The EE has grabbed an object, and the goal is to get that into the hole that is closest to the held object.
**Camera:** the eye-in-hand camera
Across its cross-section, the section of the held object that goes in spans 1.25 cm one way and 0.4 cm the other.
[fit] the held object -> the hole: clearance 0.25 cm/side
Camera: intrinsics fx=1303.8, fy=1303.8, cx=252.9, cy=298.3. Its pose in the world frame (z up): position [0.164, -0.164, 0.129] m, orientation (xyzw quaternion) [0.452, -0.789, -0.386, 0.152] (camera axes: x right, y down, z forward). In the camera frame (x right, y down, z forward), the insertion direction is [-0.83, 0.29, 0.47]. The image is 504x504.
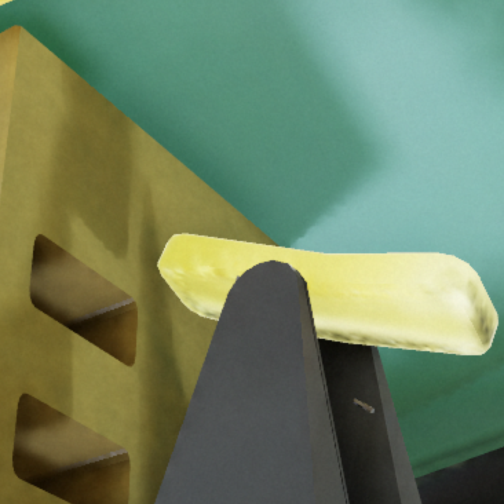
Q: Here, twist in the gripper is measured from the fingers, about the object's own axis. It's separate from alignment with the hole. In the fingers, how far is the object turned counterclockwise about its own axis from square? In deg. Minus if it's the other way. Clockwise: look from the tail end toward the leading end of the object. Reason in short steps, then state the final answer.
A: Across its leading end, its midline runs from (169, 291) to (184, 259)
Square in the fingers, that would run from (171, 293) to (182, 258)
So it's rolled about 11° clockwise
So: -11
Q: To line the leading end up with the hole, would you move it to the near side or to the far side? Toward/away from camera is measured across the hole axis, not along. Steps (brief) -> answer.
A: Leading end at (176, 275), hole at (86, 302)
Gap along the axis ≈ 10.4 mm
Pushed straight in, it lands at (100, 304)
Its miss has a component of 12.0 px to the far side
Scale that way ≈ 5.3 px/mm
Offset = 12.0 / 5.3 = 2.3 mm
So: Near side
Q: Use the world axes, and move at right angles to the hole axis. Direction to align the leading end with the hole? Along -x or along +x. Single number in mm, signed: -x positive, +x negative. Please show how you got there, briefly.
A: Move toward the bottom of the picture ≈ -0.7 mm, along [-0.77, 0.00, 0.63]
Move to the far side ≈ -2.3 mm, along [-0.63, 0.00, -0.77]
x: -0.7 × -0.77 + -2.3 × -0.63 = 2.0 mm
So: -2.0
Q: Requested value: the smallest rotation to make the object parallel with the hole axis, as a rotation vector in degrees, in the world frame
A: [20, 0, 12]
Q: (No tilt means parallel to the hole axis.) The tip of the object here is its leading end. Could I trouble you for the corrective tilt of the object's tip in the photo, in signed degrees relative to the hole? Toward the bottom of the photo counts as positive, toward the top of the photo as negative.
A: +22°
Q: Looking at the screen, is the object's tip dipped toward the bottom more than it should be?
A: No
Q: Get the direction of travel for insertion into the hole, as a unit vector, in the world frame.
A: [0.00, 1.00, 0.00]
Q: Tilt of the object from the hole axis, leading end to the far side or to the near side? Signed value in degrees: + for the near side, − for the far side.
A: -9
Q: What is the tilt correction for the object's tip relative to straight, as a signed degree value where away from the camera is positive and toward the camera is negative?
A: -9°
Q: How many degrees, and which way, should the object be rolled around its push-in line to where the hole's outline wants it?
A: 6° counterclockwise.
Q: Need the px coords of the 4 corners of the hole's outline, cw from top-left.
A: (35, 229), (138, 301), (135, 370), (27, 303)
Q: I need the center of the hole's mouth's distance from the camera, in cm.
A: 14.2 cm
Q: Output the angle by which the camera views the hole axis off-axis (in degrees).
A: 55°
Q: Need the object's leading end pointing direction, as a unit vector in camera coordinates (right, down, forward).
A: [-0.83, -0.11, 0.54]
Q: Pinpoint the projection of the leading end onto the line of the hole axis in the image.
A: (163, 272)
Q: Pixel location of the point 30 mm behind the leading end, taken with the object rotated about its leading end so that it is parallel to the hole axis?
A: (431, 180)
